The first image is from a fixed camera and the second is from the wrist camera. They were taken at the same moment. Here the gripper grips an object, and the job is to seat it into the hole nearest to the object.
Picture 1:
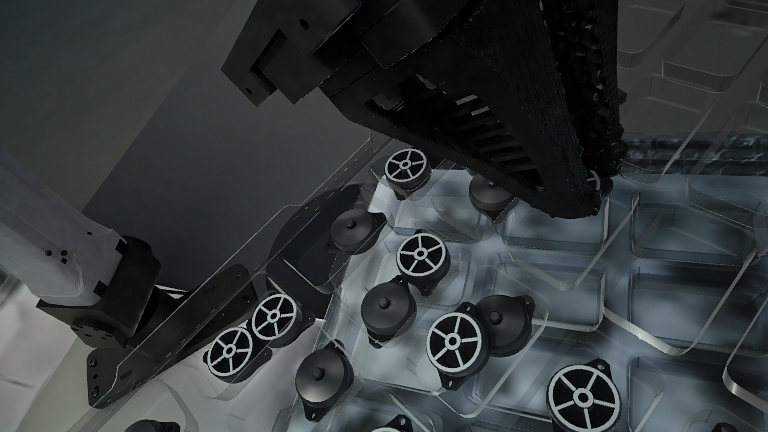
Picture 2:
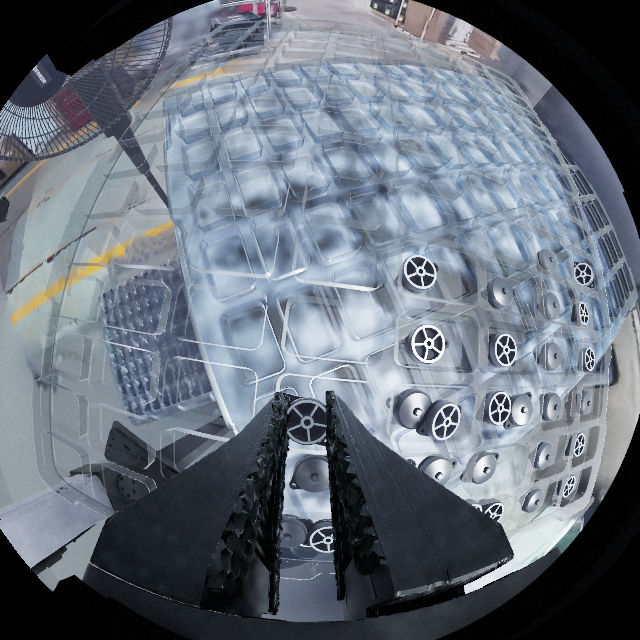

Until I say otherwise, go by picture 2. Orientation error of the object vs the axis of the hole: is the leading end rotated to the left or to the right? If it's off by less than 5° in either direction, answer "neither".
neither

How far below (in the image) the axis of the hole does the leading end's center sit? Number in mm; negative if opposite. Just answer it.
4.1

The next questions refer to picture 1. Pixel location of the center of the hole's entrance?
(571, 217)

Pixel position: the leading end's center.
(569, 195)

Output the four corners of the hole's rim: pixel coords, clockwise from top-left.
(570, 158), (646, 190), (571, 287), (497, 244)

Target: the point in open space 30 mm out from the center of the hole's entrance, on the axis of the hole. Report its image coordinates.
(572, 157)

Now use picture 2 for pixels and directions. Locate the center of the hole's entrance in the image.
(325, 409)

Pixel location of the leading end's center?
(307, 419)

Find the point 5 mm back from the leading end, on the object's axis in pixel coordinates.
(307, 421)

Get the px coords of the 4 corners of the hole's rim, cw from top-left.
(276, 371), (378, 381), (371, 442), (270, 434)

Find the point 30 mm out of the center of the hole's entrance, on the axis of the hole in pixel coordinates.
(333, 425)

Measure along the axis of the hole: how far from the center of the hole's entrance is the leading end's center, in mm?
1.2 mm

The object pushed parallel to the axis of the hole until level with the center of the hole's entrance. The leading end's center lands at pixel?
(307, 419)

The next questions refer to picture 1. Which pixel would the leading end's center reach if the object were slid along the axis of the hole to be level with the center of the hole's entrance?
(569, 197)

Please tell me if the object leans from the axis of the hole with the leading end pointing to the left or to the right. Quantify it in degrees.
left, 2°
